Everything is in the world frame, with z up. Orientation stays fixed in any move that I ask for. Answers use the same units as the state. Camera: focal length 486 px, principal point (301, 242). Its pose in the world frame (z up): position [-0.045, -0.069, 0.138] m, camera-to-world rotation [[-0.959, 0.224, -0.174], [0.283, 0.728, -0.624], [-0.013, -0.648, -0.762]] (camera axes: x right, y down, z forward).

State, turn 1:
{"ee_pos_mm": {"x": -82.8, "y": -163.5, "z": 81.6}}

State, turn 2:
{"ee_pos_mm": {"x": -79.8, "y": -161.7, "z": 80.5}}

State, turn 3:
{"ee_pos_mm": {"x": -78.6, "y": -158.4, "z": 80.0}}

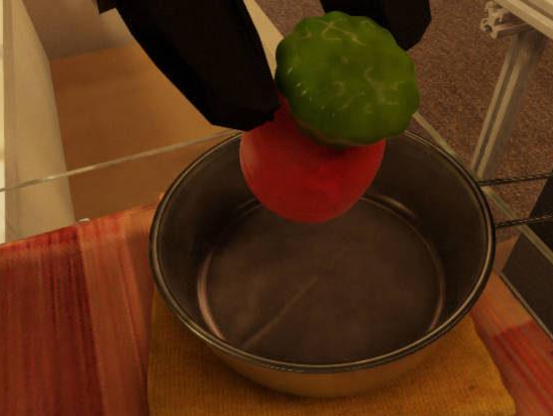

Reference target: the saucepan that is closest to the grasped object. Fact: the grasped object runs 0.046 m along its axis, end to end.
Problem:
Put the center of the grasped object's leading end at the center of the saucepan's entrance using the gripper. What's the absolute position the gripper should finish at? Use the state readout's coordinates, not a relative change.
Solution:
{"x": -80.3, "y": -147.4, "z": 69.0}
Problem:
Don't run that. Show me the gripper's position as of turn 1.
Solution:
{"x": -82.8, "y": -163.5, "z": 81.6}
